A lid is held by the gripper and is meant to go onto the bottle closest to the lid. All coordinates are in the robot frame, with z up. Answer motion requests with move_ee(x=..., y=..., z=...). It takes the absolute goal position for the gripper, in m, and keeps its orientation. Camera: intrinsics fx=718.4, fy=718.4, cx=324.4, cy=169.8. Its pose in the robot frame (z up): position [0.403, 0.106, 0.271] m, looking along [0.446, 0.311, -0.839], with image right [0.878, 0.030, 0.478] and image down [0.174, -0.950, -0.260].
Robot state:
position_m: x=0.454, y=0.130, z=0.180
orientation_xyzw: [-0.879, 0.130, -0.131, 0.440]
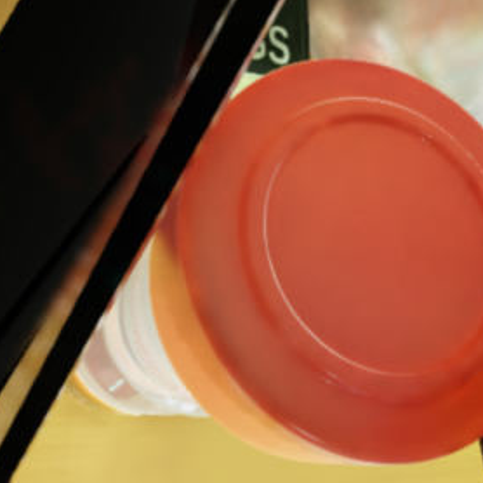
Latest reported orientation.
[-0.879, 0.130, -0.131, 0.440]
